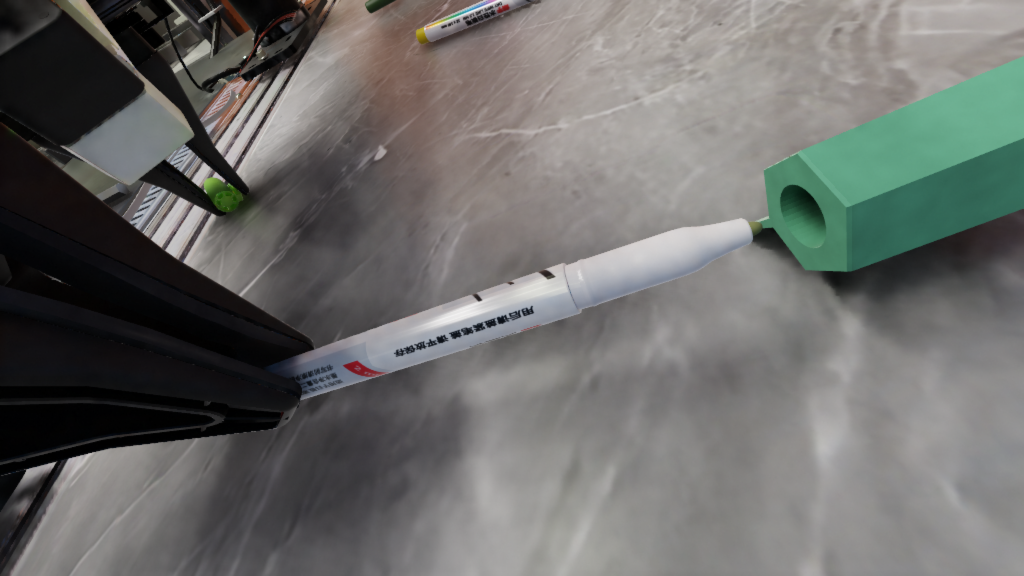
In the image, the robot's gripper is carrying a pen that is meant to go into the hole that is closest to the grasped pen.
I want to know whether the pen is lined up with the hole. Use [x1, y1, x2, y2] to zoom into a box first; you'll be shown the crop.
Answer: [480, 10, 910, 440]
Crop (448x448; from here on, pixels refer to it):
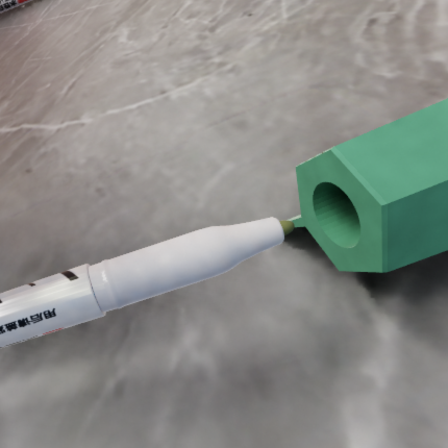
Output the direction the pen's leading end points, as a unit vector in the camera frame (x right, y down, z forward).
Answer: [0.91, -0.31, -0.29]
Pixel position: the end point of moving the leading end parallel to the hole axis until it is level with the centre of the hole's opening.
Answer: (340, 205)
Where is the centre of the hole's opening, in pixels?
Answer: (335, 215)
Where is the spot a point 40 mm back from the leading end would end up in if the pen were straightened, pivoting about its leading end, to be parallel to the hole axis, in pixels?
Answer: (57, 318)
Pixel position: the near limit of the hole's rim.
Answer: (355, 207)
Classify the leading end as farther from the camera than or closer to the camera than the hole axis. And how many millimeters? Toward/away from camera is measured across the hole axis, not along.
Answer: Closer, 2 mm
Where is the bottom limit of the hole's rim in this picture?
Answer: (350, 247)
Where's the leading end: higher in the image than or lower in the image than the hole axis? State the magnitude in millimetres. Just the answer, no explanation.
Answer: Higher, 1 mm
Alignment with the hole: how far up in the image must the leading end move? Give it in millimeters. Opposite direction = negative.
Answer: -1
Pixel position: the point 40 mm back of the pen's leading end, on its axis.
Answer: (56, 302)
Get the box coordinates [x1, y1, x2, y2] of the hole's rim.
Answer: [312, 182, 360, 248]
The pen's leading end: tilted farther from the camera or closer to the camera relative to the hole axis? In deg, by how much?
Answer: Closer, 6°
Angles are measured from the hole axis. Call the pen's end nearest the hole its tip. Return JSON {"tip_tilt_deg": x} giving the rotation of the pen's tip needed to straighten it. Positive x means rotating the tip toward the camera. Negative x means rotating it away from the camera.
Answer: {"tip_tilt_deg": -6}
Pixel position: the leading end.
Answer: (294, 224)
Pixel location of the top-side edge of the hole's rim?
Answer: (319, 183)
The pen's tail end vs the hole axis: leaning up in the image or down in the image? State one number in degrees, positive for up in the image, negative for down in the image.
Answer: 4
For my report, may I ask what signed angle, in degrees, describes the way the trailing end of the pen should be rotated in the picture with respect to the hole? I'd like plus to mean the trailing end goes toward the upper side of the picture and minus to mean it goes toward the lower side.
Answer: -4°
